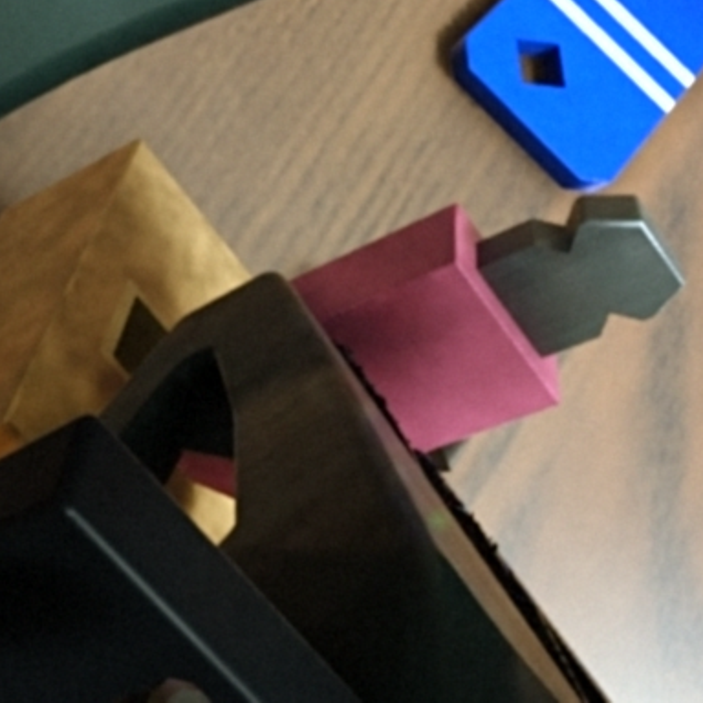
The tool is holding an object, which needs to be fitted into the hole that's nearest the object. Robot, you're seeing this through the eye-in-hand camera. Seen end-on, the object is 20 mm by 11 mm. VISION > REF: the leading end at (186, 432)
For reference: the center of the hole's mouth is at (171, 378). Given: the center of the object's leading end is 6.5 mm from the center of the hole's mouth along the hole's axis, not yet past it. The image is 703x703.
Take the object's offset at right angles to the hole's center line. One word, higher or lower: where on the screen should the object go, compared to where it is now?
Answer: higher
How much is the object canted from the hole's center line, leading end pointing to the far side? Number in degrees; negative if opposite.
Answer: 0.1
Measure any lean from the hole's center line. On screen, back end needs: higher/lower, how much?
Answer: Lower, 1.9°
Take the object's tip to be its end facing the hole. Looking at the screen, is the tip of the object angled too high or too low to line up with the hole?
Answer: Too low
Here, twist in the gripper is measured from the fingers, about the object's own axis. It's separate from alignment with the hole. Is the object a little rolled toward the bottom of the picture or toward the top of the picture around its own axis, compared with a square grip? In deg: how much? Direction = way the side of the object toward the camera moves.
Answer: up, 1.4 degrees
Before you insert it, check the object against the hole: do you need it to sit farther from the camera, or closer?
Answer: Farther
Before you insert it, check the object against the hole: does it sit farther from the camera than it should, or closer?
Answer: Closer
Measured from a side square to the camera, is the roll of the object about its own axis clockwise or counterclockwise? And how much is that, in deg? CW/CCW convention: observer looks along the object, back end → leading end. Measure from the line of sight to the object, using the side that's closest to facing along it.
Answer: counterclockwise, 34.0 degrees
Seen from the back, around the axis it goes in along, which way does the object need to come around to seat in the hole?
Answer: Counterclockwise
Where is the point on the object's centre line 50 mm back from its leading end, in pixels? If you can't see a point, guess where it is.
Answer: (572, 274)
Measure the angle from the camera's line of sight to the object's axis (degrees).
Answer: 55.9 degrees
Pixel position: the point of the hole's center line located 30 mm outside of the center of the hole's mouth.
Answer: (363, 302)
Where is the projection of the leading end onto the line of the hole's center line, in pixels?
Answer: (210, 363)
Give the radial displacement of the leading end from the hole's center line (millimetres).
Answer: 13 mm
